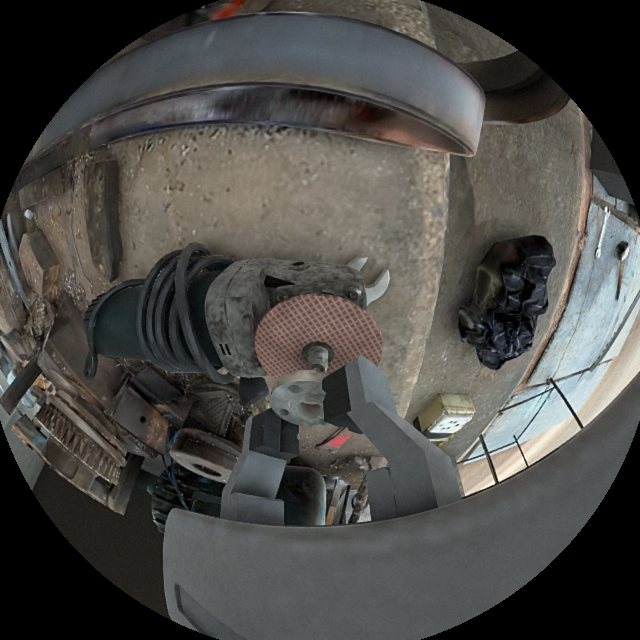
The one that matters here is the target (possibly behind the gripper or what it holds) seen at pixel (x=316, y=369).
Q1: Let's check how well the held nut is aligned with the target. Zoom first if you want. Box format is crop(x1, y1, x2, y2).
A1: crop(240, 310, 370, 440)
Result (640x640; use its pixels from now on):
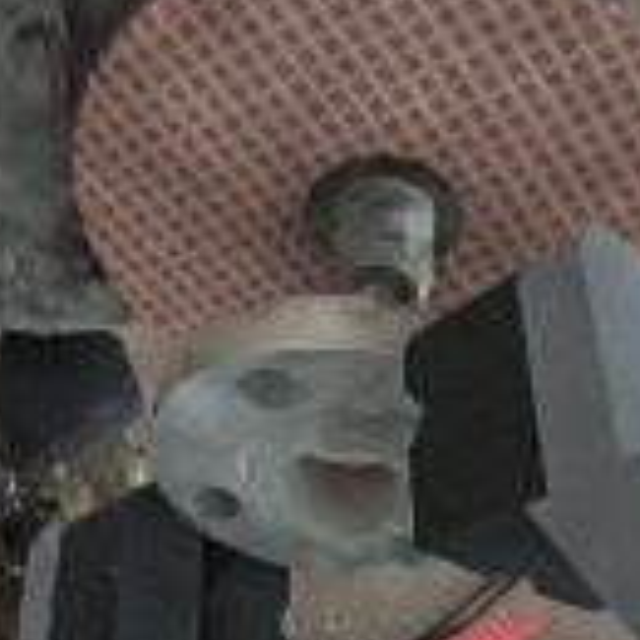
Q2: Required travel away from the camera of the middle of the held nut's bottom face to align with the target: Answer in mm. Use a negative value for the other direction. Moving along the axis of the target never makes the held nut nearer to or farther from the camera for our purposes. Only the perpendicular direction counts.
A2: 3.8
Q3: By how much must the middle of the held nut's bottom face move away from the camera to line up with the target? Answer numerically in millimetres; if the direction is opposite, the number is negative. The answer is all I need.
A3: 3.8
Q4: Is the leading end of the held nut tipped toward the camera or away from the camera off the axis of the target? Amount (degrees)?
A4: toward, 1 degree
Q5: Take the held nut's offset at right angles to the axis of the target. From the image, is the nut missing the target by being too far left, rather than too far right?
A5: Yes
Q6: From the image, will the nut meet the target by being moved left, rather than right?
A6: No
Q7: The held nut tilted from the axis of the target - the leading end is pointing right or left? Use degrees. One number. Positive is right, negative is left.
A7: 0
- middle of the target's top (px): (377,294)
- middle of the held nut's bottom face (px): (348,426)
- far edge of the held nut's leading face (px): (340,527)
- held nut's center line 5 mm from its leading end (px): (343,478)
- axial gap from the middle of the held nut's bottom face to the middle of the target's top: 18.8 mm
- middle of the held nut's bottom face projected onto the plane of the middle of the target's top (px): (364,263)
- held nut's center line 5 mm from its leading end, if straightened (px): (343,478)
